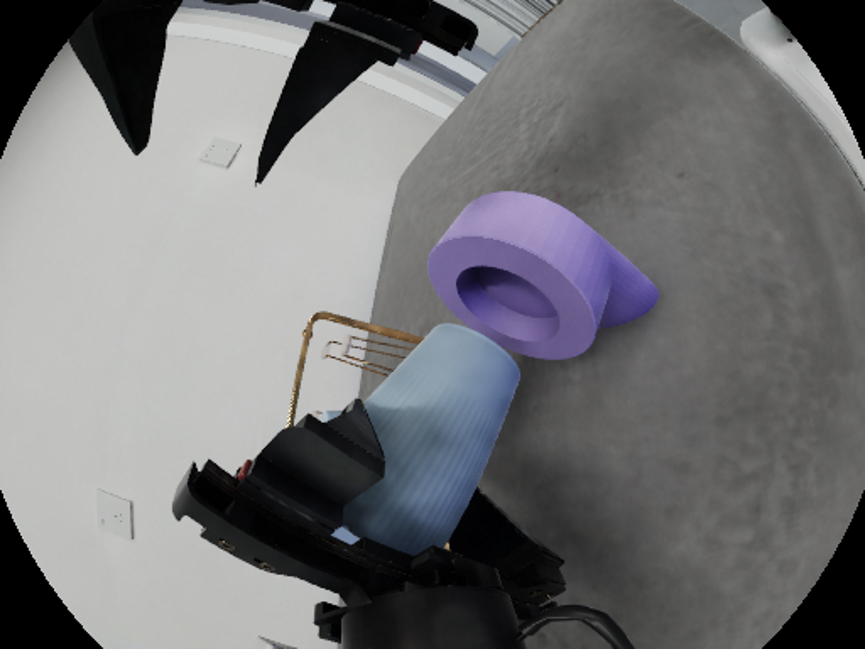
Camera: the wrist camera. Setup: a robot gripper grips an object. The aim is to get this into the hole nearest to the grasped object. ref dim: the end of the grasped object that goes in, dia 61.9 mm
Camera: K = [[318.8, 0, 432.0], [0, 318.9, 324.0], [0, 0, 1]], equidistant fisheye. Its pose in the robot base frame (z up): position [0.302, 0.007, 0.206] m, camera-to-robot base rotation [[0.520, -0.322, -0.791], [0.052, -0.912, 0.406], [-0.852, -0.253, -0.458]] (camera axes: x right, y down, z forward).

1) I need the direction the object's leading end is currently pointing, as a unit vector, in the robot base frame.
[0.21, 0.87, -0.44]
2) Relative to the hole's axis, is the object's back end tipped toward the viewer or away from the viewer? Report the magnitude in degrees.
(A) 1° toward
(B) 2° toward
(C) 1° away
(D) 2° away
B
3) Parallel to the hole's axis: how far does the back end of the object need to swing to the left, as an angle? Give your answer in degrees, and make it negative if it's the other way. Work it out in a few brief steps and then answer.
Leading end at (476, 355)
50 mm back along its center line: (429, 429)
If it were straight, that would be at (431, 430)
The difference has a component of 2.0 px to the left
At about 1.87 px/mm, that's 2.0 / 1.87 = 1.1 mm
Its back end leans asin(1.1 / 50) = 1° that way, so its leading end points to the right
Answer: -1
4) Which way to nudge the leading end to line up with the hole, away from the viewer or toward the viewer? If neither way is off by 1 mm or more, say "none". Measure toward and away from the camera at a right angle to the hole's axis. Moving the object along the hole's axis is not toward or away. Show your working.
Leading end at (476, 355), hole at (506, 307)
Gap along the axis ≈ 25.2 mm
Pushed straight in, it lands at (495, 321)
Its miss has a component of 17.1 px away from the viewer
Scale that way ≈ 0.83 px/mm
Offset = 17.1 / 0.83 = 20.6 mm
Answer: toward
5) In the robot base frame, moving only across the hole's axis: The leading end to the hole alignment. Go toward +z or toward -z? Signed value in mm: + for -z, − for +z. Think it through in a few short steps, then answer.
Move to the right ≈ 1.5 mm, along [0.42, -0.47, -0.77]
Move away from the viewer ≈ -20.6 mm, along [-0.88, 0.01, -0.48]
z: 1.5 × -0.77 + -20.6 × -0.48 = 8.7 mm
Answer: -8.7
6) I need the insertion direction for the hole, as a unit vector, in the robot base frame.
[0.24, 0.88, -0.41]
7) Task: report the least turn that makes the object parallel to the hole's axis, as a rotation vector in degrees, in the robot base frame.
[2, -1, -1]
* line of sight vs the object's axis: 67°
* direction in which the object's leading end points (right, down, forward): [0.53, -0.75, 0.39]
